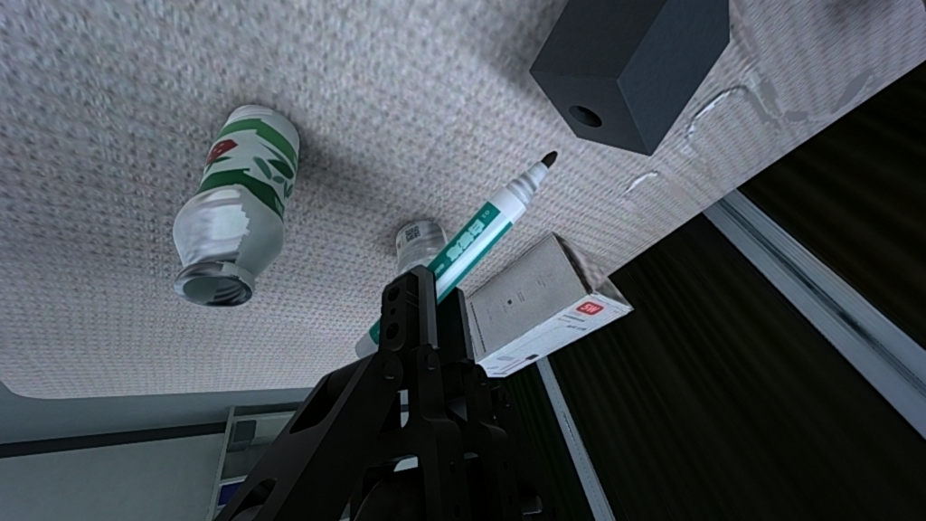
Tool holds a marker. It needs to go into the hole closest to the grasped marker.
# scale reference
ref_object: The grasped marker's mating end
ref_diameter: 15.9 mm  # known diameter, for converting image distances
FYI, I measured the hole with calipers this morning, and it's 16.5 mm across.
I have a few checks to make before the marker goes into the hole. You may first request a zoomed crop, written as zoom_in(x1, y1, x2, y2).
zoom_in(410, 40, 680, 310)
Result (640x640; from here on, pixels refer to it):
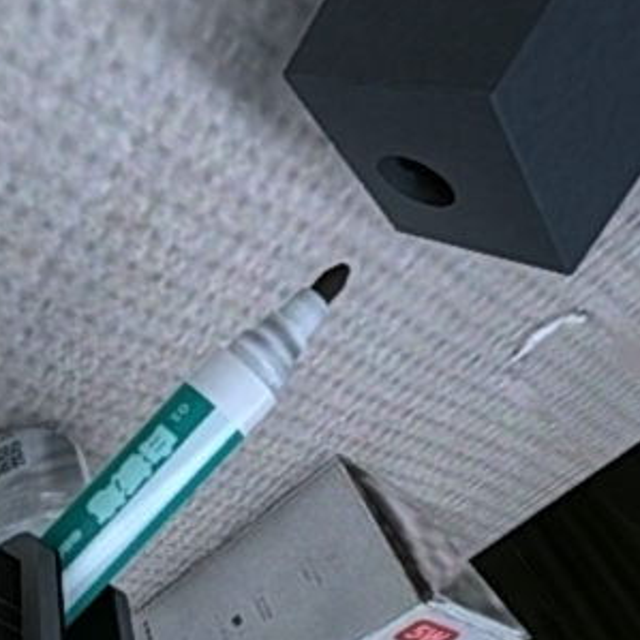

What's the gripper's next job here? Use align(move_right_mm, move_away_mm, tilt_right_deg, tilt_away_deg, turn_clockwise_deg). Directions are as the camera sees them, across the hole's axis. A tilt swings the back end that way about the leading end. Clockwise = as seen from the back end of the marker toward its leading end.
align(2.6, 8.5, 12, 6, 0)

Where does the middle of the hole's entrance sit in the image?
x=415, y=182

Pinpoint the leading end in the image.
x=347, y=265

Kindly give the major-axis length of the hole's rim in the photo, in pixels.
87

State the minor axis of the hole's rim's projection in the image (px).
36

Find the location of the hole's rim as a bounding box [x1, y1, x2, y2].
[376, 155, 454, 207]

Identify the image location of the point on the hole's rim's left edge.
x=377, y=161

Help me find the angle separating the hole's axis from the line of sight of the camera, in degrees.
69.3

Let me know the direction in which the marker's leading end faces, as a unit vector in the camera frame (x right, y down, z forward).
[0.68, -0.73, -0.11]

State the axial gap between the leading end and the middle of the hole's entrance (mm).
21.1

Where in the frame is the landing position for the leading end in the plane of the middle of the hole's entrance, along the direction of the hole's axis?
x=413, y=158

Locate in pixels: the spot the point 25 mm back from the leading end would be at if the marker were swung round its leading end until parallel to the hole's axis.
x=273, y=384
